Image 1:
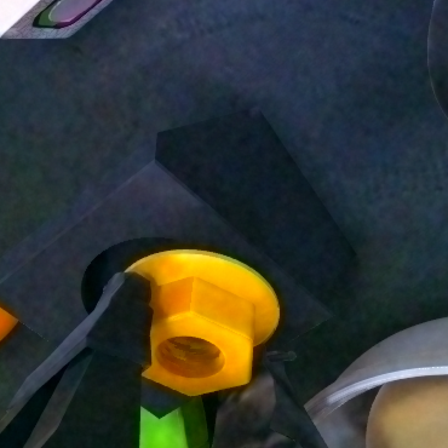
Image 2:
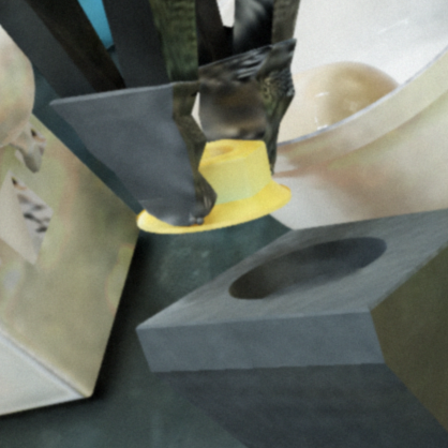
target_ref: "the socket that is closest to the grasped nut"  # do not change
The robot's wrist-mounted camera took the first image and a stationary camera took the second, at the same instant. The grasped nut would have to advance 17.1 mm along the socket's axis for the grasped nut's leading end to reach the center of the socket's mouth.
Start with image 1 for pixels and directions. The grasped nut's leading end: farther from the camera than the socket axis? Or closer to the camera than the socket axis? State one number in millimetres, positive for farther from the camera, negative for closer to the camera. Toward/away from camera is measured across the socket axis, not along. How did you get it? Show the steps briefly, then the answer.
Image 1: leading end at [196, 305], socket at [156, 295]
Image 2: leading end at [214, 208], socket at [307, 266]
Let g be the gap along the axis, d the offset away from image 1's camera, and s the offset to the right in image 1
s ≈ 8.9 mm
In image 1 it looks 1.5 mm out along the axis: 0.71 g + 0.7 d - 0.02 s = 1.5
In image 2 it looks -15.8 mm across the axis (right is positive): 0.99 d - 0.12 s = -15.8
Solving: g = 17.0 mm, d = -14.9 mm
Answer: -14.9

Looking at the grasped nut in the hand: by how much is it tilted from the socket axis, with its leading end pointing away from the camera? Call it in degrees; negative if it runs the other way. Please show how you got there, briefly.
If it were straight, the grasped nut would be seen about 46° from end-on
It's seen about 52° from end-on
Its rear end leans 52 - 46 = 6° farther from the camera, so its leading end points closer to the camera
Answer: -6

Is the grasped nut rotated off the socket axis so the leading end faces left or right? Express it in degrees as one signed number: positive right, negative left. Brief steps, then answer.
Leading end at [196, 305]
10 mm back along its center line: [191, 346]
If it were straight, that would be at [195, 343]
The difference has a component of 4.1 px left
At about 5.05 px/mm, that's 4.1 / 5.05 = 0.8 mm
Its rear end leans asin(0.8 / 10) = 5° that way, so its leading end points right
Answer: 5

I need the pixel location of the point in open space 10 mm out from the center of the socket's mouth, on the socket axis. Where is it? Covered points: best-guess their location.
[154, 327]

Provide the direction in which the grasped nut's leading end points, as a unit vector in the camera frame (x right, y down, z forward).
[0.13, -0.59, 0.79]

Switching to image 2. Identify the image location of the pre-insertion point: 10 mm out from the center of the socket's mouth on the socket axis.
[294, 223]

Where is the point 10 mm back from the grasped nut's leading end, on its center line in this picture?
[206, 164]

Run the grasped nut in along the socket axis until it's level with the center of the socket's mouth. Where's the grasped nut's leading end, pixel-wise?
[238, 279]

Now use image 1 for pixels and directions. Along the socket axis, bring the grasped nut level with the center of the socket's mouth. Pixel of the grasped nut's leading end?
[196, 250]
